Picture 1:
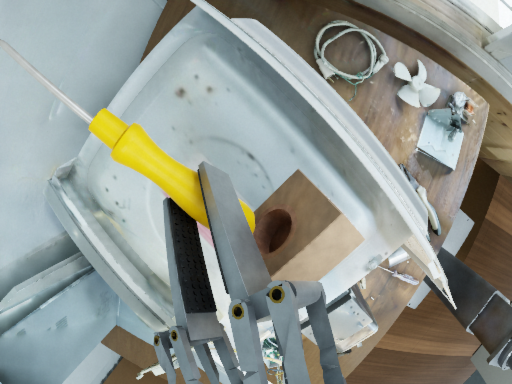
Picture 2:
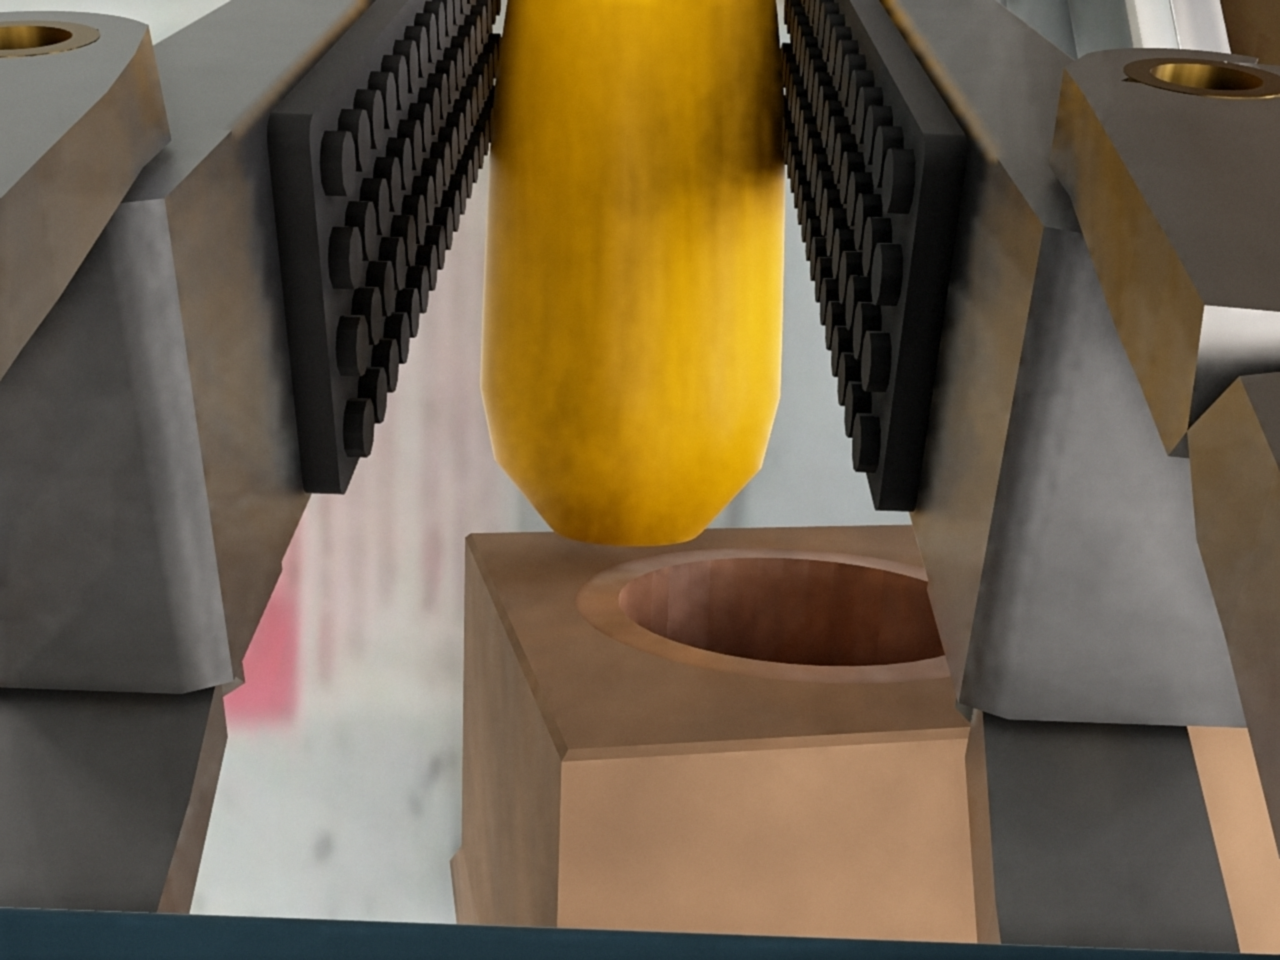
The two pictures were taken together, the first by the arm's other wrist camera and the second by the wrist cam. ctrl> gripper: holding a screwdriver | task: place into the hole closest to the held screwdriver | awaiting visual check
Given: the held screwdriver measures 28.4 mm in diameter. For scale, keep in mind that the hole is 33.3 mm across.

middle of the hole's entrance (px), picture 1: (271, 230)
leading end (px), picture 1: (247, 230)
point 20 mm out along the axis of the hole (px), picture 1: (250, 216)
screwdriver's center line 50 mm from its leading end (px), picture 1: (191, 191)
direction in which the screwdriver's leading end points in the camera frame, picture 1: [0.68, 0.54, 0.50]
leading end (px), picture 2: (626, 531)
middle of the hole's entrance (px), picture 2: (800, 605)
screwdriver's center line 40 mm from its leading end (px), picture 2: (635, 106)
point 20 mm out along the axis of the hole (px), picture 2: (813, 388)
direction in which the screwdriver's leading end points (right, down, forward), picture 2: [-0.02, 0.98, 0.17]
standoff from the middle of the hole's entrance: 4.2 mm
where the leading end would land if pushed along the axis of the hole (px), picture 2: (625, 572)
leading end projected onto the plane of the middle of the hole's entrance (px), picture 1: (251, 232)
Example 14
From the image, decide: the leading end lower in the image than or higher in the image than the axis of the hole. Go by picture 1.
lower
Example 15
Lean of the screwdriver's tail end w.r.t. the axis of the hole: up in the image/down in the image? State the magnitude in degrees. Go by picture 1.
0°
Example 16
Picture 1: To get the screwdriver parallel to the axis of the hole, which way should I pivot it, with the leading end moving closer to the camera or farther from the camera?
farther
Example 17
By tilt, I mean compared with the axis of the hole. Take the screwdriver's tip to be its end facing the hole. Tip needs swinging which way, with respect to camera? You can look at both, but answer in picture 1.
Away from the camera.
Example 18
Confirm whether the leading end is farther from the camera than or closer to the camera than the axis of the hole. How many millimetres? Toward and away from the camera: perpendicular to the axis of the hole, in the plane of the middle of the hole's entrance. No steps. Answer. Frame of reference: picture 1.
farther, 16.3 mm
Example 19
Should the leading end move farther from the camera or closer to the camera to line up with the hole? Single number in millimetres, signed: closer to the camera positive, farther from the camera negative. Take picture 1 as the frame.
16.3
